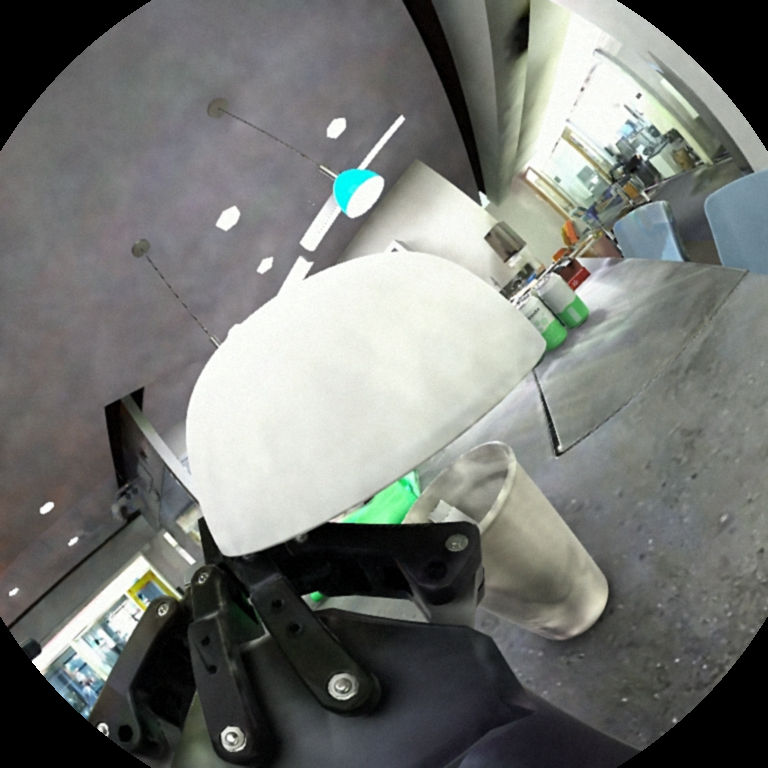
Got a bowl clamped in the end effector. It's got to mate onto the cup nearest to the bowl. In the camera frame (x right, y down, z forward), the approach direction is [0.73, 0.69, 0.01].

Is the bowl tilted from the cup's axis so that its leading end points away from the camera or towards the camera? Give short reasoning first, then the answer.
If it were straight, the bowl would be seen about 83° from end-on
It's seen about 84° from end-on
Its tail end leans 84 - 83 = 1° away from the camera, so its leading end points towards the camera
So: towards
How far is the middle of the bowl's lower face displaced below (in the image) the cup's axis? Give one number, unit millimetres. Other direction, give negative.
0.9
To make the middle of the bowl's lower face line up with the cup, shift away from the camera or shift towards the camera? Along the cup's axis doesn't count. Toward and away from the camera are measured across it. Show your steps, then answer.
Leading end at (381, 443), cup at (448, 501)
Gap along the axis ≈ 53.1 mm
Pushed straight on, it lands at (457, 511)
Its miss has a component of 14.1 px towards the camera
Scale that way ≈ 0.77 px/mm
Offset = 14.1 / 0.77 = 18.3 mm
So: away
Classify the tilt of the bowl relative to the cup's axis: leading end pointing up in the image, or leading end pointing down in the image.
down
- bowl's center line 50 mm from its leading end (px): (324, 355)
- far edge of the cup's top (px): (428, 484)
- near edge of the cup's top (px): (479, 527)
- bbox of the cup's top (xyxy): [392, 440, 511, 569]
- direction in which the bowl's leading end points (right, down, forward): [0.55, 0.83, -0.06]
